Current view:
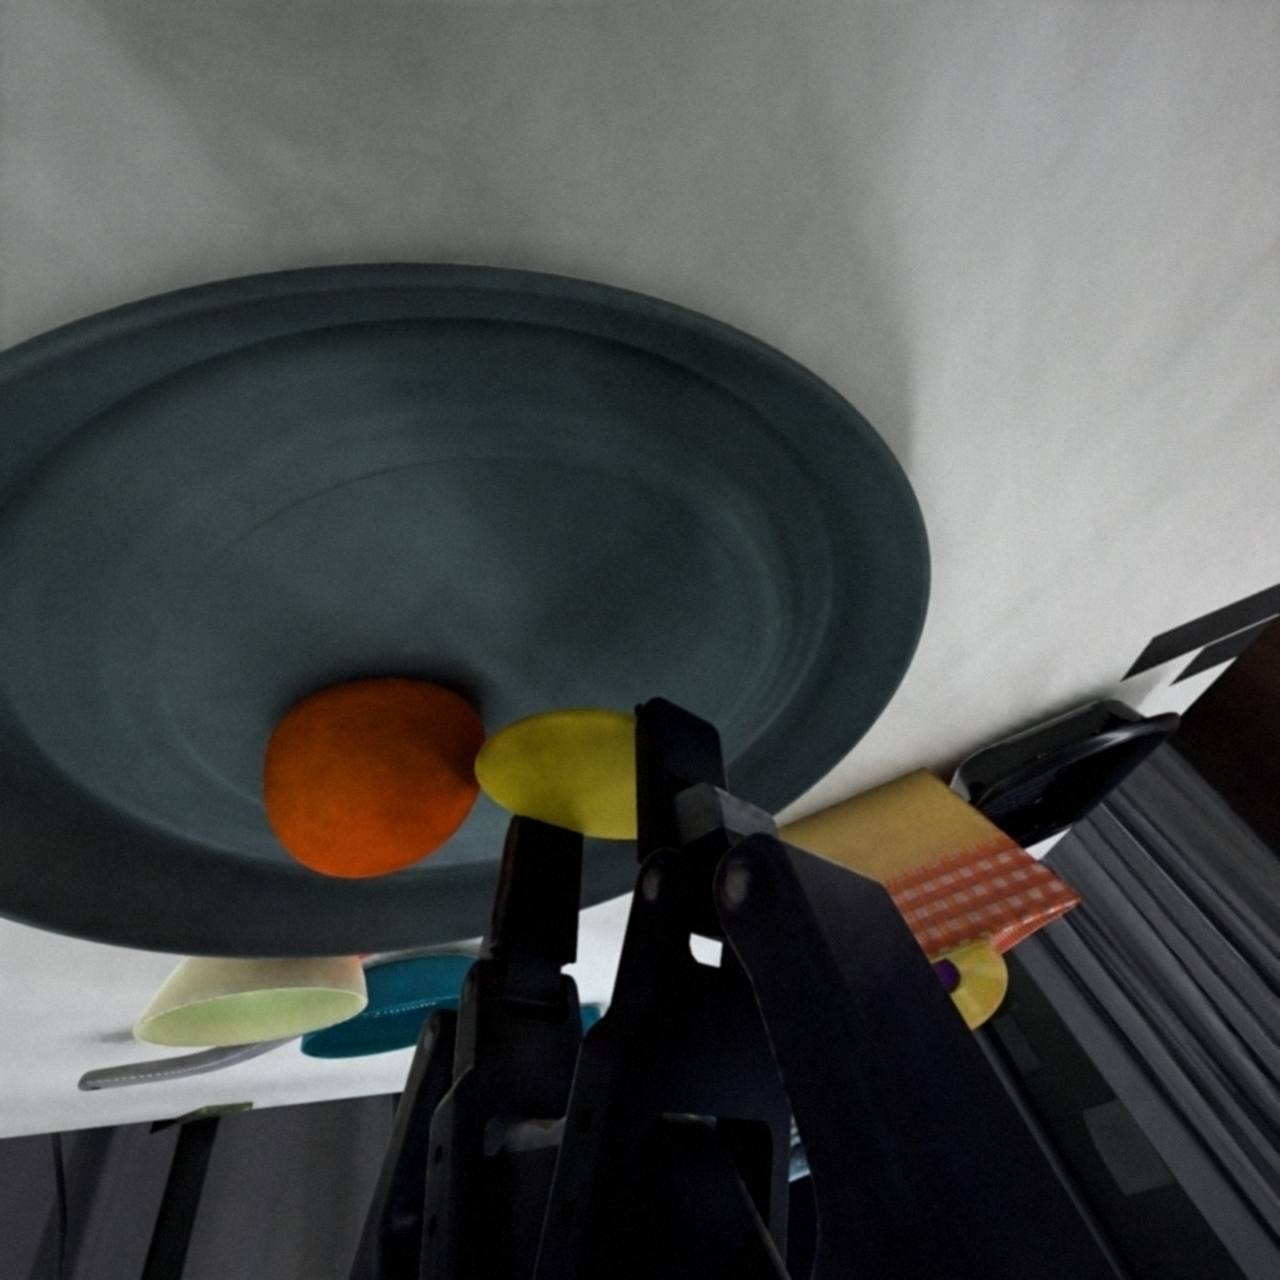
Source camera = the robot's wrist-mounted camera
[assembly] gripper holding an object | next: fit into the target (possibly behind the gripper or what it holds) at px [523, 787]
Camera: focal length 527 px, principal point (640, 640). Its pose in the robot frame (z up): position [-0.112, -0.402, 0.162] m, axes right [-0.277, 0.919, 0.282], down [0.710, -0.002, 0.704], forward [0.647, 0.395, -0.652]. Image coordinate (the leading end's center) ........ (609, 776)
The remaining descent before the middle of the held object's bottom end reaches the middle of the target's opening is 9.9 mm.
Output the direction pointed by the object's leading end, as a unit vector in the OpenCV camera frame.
[-0.02, -0.71, 0.70]

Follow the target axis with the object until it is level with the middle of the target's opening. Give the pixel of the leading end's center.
(601, 746)

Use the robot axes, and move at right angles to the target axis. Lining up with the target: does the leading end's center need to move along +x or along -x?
+x

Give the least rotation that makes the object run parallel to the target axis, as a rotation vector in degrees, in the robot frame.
[-15, -3, 0]

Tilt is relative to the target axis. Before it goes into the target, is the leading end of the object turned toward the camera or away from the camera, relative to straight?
away

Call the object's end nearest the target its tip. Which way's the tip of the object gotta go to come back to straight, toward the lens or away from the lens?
Toward

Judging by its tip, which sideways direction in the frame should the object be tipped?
Left

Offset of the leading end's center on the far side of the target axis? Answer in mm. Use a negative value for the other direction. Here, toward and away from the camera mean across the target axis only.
-11.8

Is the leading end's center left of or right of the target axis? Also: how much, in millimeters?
23.7 mm right

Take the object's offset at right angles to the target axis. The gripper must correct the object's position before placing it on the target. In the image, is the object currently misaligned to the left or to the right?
To the right

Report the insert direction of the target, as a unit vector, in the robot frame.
[0.00, 0.00, -1.00]

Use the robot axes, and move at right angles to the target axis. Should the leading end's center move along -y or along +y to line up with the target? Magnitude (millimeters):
19.3 mm -y

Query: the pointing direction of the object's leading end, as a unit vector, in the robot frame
[-0.05, 0.26, -0.96]
